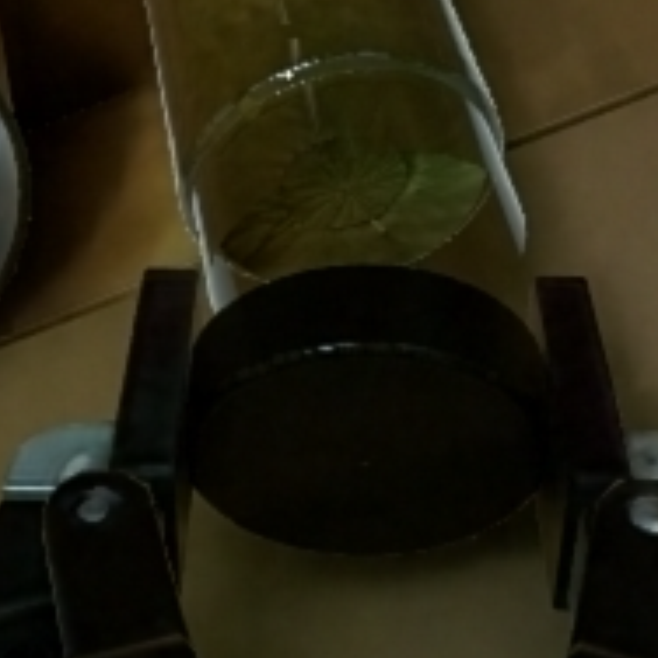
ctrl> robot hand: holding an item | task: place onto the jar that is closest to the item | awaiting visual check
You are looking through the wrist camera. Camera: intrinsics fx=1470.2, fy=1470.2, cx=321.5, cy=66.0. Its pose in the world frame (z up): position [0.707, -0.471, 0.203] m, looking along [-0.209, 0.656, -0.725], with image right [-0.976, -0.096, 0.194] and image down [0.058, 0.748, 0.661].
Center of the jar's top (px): (347, 190)
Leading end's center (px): (365, 377)
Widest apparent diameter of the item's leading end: 355 px
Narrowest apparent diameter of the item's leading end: 213 px
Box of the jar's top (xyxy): [206, 85, 486, 284]
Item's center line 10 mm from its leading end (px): (366, 445)
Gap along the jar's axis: 19.1 mm
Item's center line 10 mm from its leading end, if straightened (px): (382, 444)
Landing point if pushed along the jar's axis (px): (334, 263)
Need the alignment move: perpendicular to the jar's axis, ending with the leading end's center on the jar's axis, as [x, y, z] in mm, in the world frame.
[-0.2, -14.2, 0.0]
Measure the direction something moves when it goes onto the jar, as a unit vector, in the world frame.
[0.00, 0.00, -1.00]
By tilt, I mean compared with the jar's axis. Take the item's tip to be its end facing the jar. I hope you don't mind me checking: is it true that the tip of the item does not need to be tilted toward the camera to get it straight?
No
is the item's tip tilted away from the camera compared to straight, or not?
yes
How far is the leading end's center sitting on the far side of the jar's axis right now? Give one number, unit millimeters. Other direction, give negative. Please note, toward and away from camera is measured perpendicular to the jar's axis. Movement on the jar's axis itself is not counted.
13.6
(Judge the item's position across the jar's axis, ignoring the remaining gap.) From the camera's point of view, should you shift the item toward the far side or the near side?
The near side
